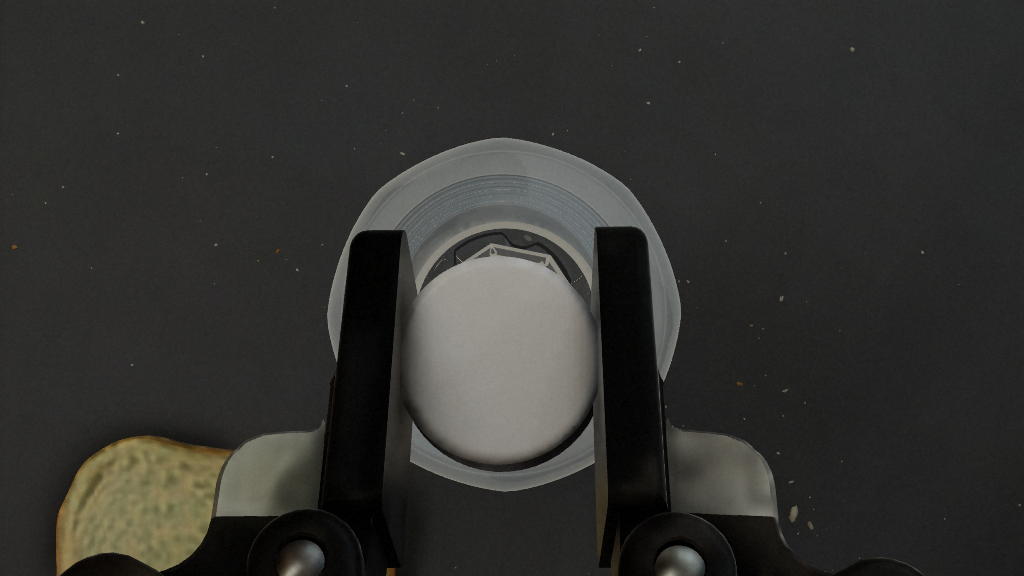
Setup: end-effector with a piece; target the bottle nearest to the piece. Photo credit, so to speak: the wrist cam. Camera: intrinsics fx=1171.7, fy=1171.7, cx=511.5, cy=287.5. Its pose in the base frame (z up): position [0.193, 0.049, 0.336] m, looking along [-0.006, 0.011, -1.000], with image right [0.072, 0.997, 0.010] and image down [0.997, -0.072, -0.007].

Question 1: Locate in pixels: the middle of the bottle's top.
(506, 320)
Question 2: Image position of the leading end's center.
(502, 368)
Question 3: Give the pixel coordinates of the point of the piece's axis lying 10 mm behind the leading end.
(499, 362)
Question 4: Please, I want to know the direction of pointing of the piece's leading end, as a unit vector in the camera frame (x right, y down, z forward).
[0.02, 0.15, 0.99]
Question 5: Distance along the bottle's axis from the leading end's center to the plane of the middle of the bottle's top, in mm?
Can't tell exactly when looking along the axis: about 0 to 10 mm. A side view would settle it.
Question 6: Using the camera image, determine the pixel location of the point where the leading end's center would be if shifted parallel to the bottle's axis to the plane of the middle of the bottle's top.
(501, 367)
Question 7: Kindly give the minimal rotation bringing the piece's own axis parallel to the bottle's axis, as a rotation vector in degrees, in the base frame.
[-1, 8, 0]
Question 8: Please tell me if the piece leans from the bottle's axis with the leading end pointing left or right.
right
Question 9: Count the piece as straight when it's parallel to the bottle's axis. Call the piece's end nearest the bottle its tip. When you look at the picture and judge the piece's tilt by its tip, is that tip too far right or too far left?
The tip is too far right.
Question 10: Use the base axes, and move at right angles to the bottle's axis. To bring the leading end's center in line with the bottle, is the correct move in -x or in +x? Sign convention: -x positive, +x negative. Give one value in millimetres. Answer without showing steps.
+6.3
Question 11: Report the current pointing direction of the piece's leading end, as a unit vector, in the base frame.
[0.14, 0.02, -0.99]
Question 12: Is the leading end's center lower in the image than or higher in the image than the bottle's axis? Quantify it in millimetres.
lower, 6.4 mm
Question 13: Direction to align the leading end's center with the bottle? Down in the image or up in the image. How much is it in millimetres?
up, 6.4 mm
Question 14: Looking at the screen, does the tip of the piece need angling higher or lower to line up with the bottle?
Higher
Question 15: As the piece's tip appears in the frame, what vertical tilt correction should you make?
Tip tilted up
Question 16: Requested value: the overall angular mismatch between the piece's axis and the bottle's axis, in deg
8.3°
